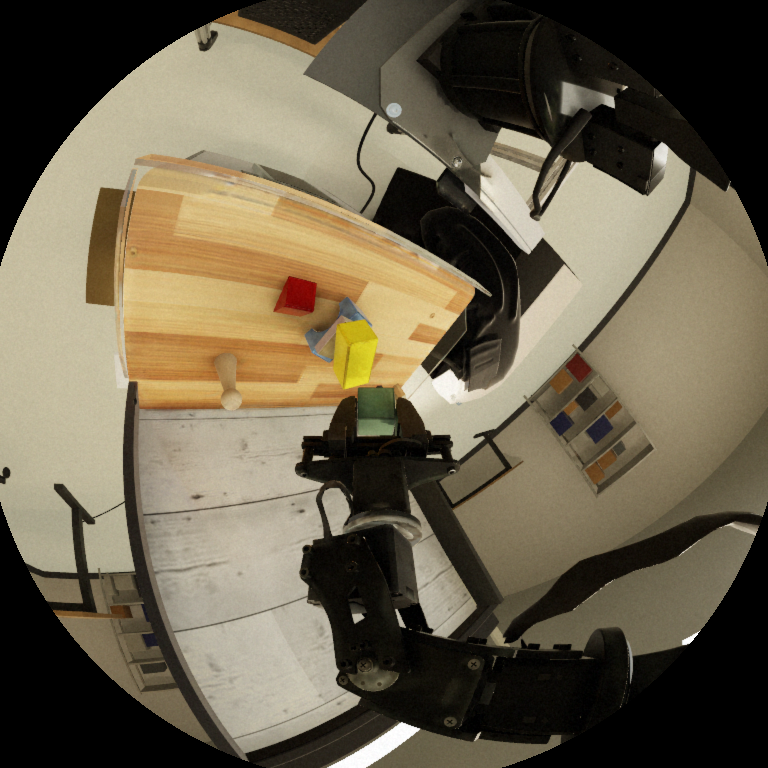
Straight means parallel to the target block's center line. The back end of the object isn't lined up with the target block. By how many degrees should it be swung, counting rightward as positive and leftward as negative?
+24°
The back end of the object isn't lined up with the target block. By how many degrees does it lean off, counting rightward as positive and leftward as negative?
-24°
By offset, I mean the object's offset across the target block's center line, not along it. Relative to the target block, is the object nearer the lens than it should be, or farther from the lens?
Farther
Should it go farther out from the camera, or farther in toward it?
Farther in toward the camera, 2.7 mm.
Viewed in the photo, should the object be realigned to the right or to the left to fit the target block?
Right
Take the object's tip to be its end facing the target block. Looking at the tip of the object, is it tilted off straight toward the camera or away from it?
Away
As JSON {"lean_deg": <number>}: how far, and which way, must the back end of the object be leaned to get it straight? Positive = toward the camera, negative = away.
{"lean_deg": -9}
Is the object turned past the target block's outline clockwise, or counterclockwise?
counterclockwise
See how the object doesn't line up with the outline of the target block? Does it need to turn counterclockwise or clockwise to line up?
clockwise
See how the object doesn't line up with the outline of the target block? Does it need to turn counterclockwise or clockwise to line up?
clockwise
